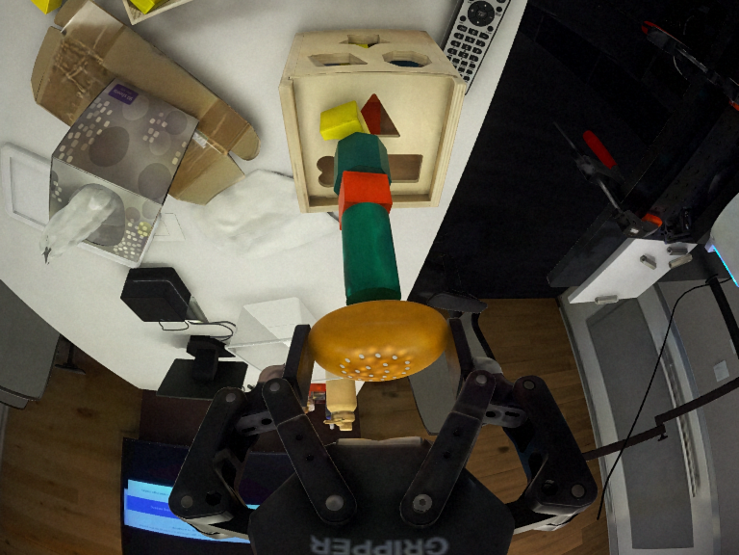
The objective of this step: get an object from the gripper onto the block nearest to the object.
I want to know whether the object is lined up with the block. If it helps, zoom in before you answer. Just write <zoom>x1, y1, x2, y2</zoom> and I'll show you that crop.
<zoom>300, 200, 530, 430</zoom>
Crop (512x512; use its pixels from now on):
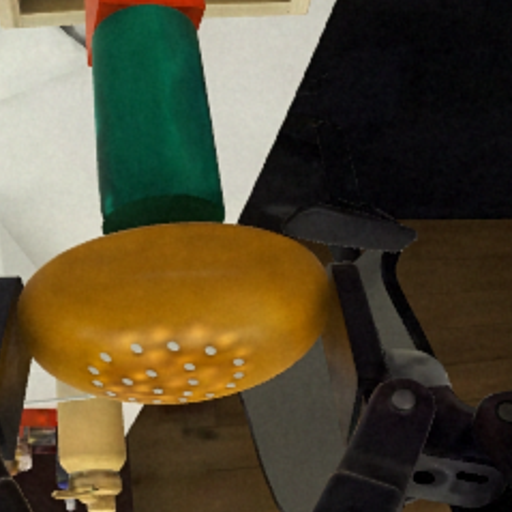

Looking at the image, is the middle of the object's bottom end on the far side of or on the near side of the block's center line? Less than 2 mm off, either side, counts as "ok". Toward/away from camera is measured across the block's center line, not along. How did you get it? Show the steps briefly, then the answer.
Leading end at [173, 303], block at [164, 226]
Gap along the axis ≈ 20.2 mm
Pushed straight on, it lands at [165, 226]
Its miss has a component of 0.2 px to the near side
Scale that way ≈ 1.91 px/mm
Offset = 0.2 / 1.91 = 0.1 mm
=> ok

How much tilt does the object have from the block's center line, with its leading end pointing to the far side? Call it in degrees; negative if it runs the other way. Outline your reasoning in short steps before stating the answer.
Leading end at [173, 303]
10 mm back along its center line: [177, 342]
If it were straight, that would be at [177, 344]
The difference has a component of 1.2 px to the near side
At about 1.41 px/mm, that's 1.2 / 1.41 = 0.9 mm
Its tail end leans asin(0.9 / 10) = 5° that way, so its leading end points to the far side
=> 5

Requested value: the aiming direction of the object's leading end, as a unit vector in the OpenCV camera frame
[-0.07, -0.80, 0.60]

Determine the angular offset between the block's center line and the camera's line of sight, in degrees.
62
